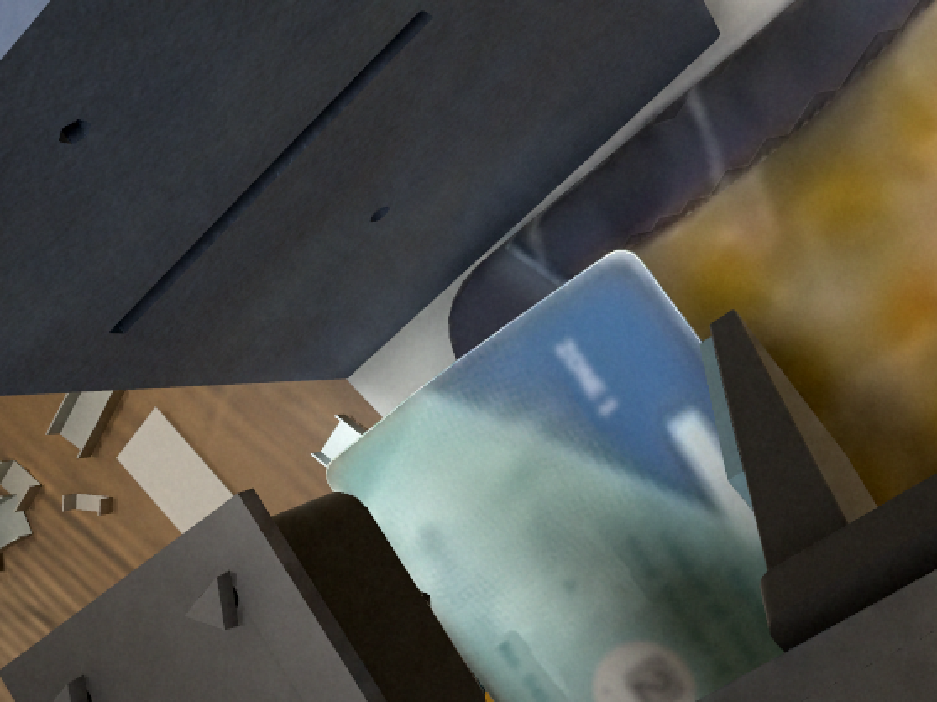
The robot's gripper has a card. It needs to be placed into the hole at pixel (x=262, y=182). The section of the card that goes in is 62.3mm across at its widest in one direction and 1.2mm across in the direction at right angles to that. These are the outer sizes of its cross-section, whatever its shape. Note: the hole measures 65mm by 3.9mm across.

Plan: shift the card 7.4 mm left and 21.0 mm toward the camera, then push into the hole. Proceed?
Not yet. Tilt the card's back end 12° toward the camera, pivoting on its leading end. Then make that move, and guide it straight in.

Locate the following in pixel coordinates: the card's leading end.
(459, 357)

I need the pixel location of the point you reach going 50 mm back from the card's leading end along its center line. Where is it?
(651, 615)

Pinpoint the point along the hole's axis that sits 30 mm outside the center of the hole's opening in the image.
(388, 348)

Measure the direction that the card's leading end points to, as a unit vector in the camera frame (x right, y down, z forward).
[-0.59, -0.80, -0.05]

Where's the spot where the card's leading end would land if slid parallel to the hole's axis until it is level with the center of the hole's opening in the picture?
(340, 202)

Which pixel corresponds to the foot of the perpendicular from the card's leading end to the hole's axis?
(396, 359)
